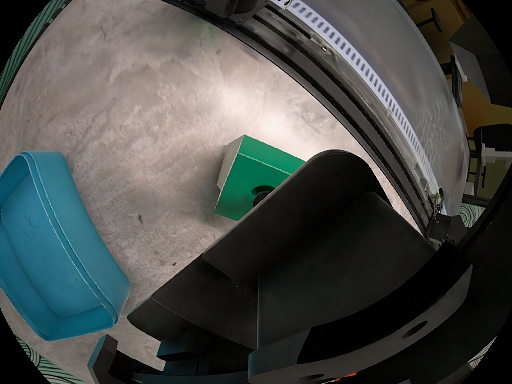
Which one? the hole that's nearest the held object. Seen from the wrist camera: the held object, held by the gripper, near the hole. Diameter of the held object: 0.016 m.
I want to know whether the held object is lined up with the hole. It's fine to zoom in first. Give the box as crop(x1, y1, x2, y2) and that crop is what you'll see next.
crop(210, 140, 310, 240)
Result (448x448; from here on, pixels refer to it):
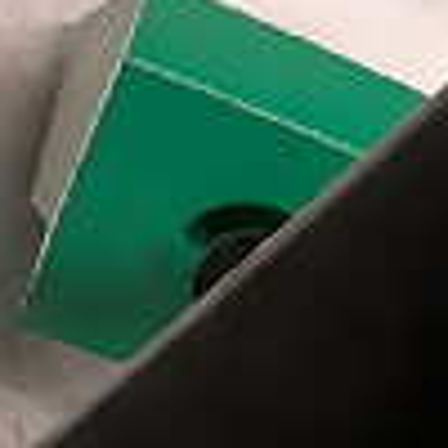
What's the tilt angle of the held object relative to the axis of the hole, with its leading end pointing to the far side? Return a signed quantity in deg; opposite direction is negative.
15
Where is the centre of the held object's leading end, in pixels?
(249, 277)
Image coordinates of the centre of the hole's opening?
(247, 260)
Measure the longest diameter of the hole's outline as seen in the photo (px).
145
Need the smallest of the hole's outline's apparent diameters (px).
110
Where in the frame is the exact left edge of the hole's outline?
(174, 255)
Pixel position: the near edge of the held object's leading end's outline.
(251, 225)
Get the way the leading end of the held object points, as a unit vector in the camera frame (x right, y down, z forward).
[-0.01, -0.41, 0.91]
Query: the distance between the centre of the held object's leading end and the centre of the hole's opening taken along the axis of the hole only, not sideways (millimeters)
3.4
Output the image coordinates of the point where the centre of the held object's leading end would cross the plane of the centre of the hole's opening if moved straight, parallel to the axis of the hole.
(250, 260)
